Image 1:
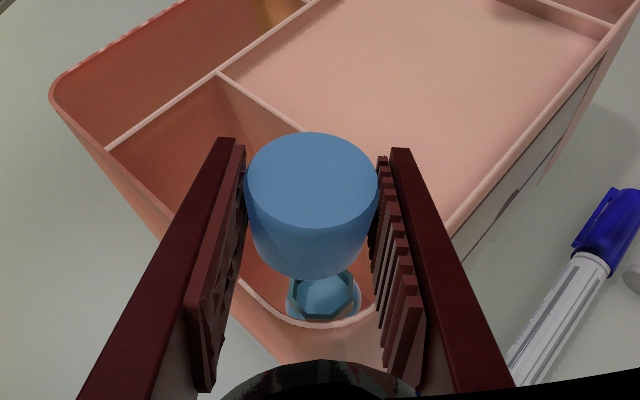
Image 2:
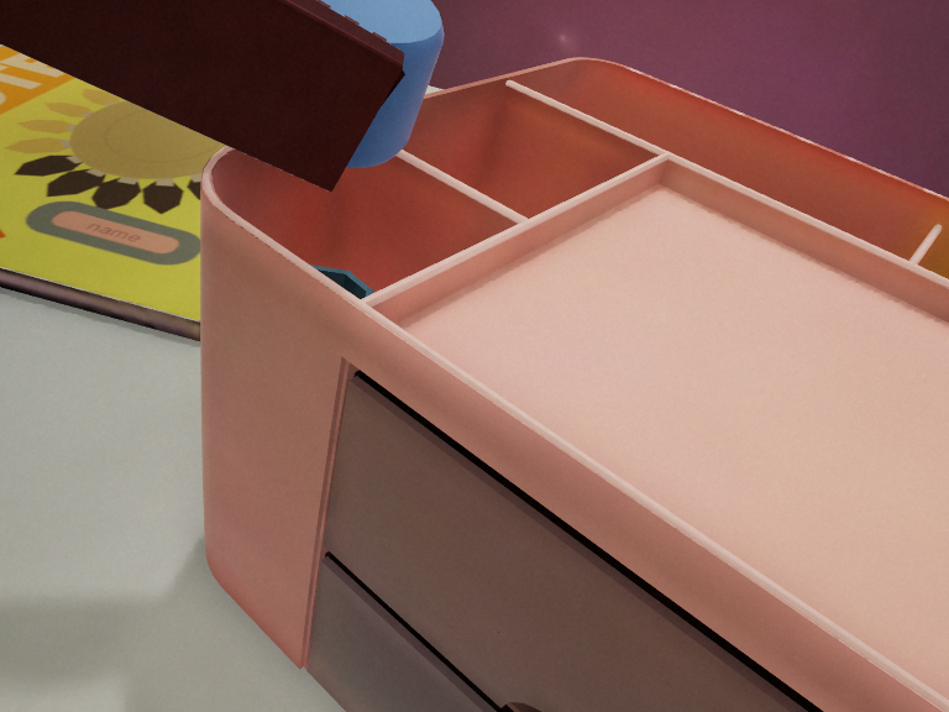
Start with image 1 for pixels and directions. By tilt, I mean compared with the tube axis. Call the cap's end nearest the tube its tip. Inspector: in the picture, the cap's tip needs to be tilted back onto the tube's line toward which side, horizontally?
Right
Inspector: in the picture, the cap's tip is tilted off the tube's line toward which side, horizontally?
Left
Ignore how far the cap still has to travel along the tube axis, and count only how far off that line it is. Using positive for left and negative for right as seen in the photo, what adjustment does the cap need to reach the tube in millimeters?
-1 mm
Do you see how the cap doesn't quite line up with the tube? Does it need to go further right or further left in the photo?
It needs to go further right.
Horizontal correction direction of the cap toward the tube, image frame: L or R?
R
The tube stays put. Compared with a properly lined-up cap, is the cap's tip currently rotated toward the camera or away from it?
The tip is rotated 5° toward the camera.
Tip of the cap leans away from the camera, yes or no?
No
